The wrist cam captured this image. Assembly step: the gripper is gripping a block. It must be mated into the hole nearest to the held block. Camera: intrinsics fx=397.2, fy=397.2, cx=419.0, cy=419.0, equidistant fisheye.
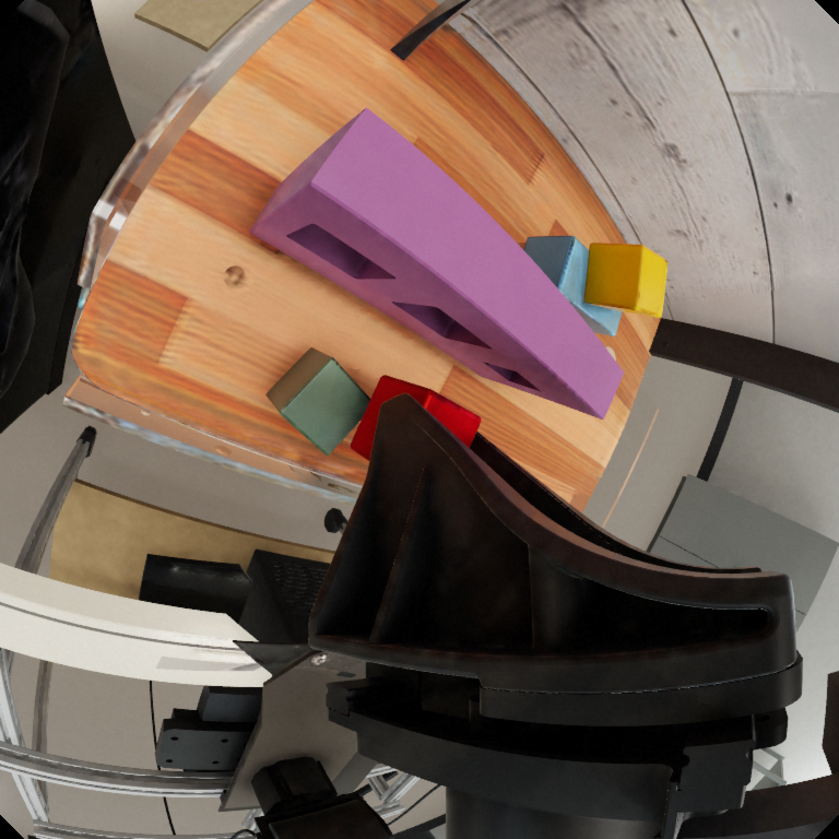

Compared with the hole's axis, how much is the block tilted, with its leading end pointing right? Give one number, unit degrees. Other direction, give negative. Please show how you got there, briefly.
Leading end at (432, 395)
10 mm back along its center line: (421, 420)
If it were straight, that would be at (419, 419)
The difference has a component of 1.4 px right
At about 2.77 px/mm, that's 1.4 / 2.77 = 0.5 mm
Its back end leans asin(0.5 / 10) = 3° that way, so its leading end points left
Final answer: -3
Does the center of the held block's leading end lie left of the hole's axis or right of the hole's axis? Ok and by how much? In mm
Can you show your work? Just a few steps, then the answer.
Leading end at (432, 395), hole at (441, 324)
Gap along the axis ≈ 25.9 mm
Pushed straight in, it lands at (464, 332)
Its miss has a component of 24.3 px right
Scale that way ≈ 2.68 px/mm
Offset = 24.3 / 2.68 = 9.1 mm
Final answer: Right, 9.1 mm
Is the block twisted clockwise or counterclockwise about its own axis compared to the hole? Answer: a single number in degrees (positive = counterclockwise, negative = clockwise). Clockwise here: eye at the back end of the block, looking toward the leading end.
-3
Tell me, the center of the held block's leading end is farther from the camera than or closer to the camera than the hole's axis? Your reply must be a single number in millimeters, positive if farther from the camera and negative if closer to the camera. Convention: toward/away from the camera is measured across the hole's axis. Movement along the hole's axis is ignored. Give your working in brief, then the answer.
Leading end at (432, 395), hole at (441, 324)
Gap along the axis ≈ 25.9 mm
Pushed straight in, it lands at (464, 332)
Its miss has a component of 3.4 px closer to the camera
Scale that way ≈ 0.56 px/mm
Offset = 3.4 / 0.56 = 6.1 mm
Final answer: -6.1
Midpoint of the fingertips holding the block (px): (425, 412)
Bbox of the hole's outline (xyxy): [390, 301, 493, 349]
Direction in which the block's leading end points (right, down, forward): [0.41, -0.91, 0.02]
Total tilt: 4°
